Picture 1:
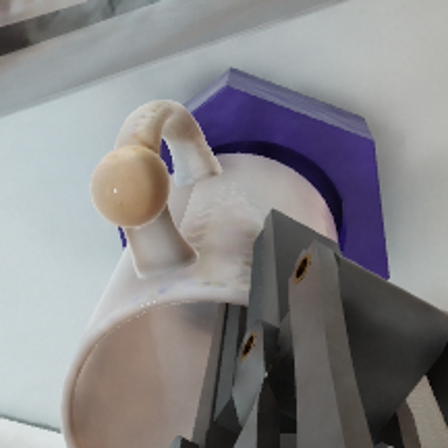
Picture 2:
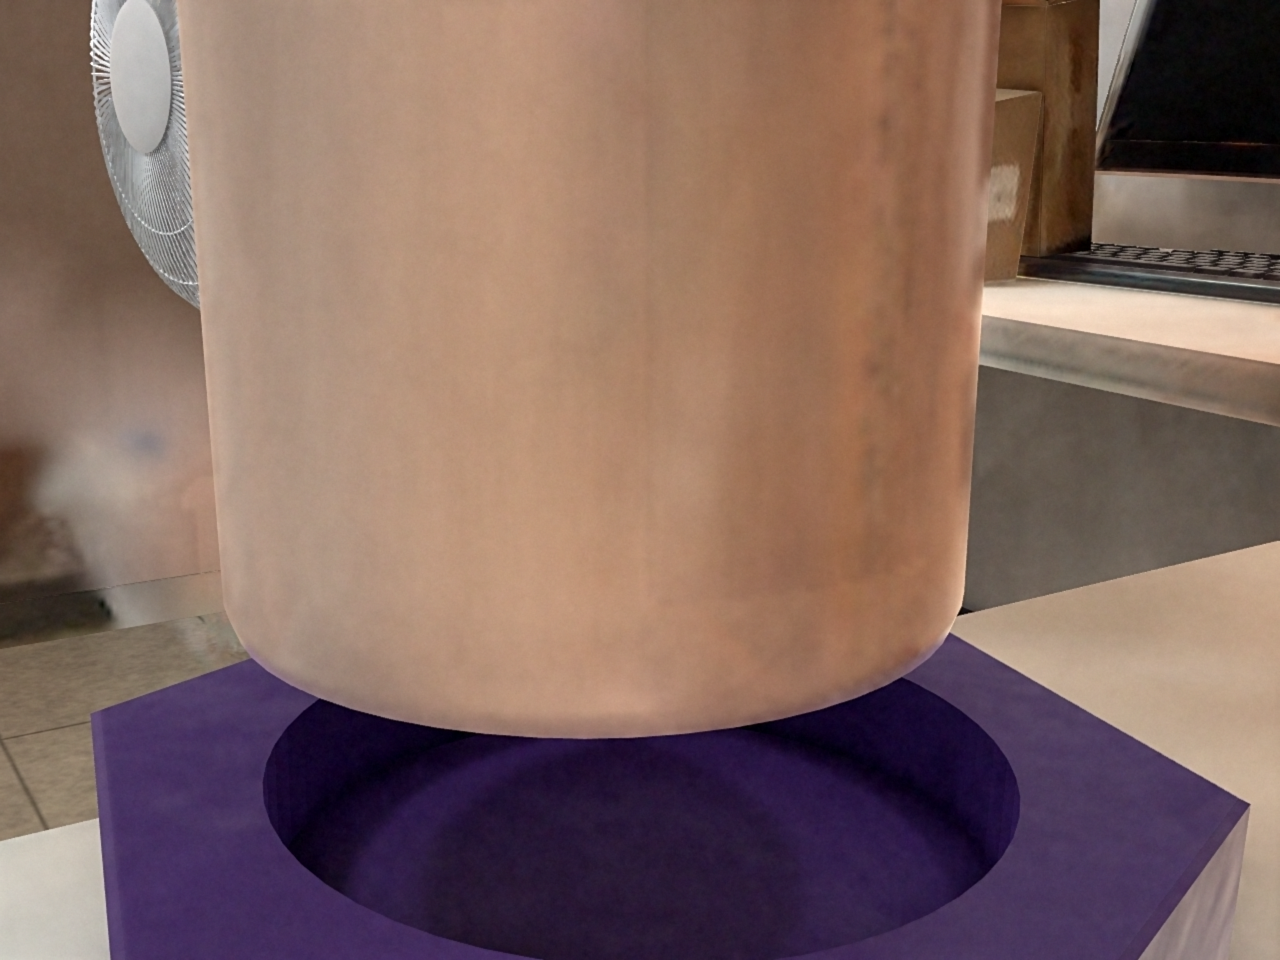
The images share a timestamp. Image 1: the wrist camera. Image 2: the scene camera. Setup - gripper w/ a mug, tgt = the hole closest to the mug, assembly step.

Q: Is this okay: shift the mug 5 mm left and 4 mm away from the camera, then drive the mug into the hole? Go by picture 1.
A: Not yet. That move goes the wrong way. Move the mug 5 mm right and 4 mm away from the camera. Then slide it straight in.
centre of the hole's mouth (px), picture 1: (251, 230)
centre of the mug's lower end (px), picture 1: (238, 241)
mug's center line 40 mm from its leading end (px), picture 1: (229, 299)
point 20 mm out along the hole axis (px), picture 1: (249, 253)
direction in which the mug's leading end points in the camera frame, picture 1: [0.02, -0.26, 0.97]
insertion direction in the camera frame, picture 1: [0.00, -0.26, 0.96]
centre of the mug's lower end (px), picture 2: (596, 598)
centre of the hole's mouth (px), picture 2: (641, 751)
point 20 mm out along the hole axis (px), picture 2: (646, 588)
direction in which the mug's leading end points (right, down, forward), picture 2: [0.00, 0.97, 0.25]
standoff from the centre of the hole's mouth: 18 mm
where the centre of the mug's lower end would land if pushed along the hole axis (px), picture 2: (594, 739)
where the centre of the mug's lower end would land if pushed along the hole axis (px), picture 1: (240, 221)
